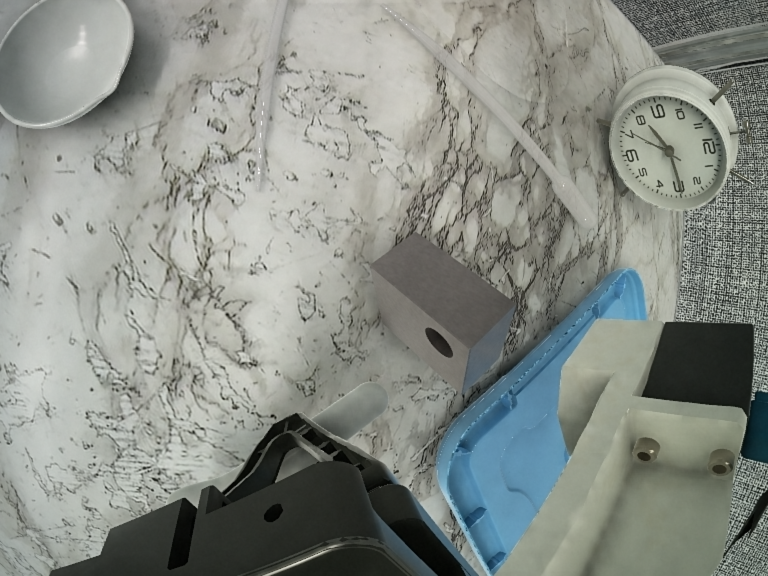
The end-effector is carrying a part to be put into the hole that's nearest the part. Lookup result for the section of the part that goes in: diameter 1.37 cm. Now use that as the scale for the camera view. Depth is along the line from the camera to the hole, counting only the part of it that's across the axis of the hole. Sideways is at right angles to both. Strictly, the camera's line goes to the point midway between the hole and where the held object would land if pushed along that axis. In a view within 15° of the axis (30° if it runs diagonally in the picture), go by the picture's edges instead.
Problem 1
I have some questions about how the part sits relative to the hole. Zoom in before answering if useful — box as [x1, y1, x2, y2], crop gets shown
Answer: [280, 260, 490, 470]
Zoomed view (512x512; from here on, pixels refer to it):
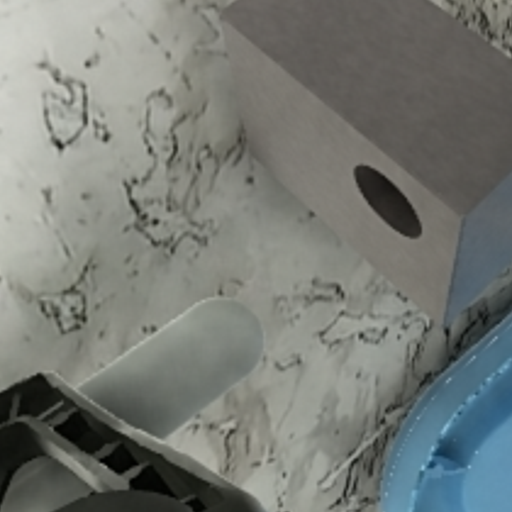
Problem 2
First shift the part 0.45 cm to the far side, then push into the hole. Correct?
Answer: No. That move goes the wrong way. Tilt the part's back end 4° toward the bottom of the picture, pivoting on its leading end. Shift the part 0.45 cm to the near side. Then push it straight in.
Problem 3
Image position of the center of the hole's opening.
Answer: [387, 202]
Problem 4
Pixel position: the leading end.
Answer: [255, 315]
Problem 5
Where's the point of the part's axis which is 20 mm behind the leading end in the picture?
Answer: [150, 392]
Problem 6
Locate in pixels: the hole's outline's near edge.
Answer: [400, 190]
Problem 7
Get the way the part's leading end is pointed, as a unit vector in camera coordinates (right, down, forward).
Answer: [0.79, -0.53, 0.31]
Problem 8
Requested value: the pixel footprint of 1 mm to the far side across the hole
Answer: 2.2
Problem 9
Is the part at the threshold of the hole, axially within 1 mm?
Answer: no
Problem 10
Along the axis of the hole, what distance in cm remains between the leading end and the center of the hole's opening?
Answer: 2.67 cm
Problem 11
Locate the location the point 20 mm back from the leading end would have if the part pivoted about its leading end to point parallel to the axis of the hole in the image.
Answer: [156, 398]
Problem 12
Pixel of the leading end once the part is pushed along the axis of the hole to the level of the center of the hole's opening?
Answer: [379, 207]
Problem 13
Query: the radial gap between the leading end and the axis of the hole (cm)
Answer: 0.45
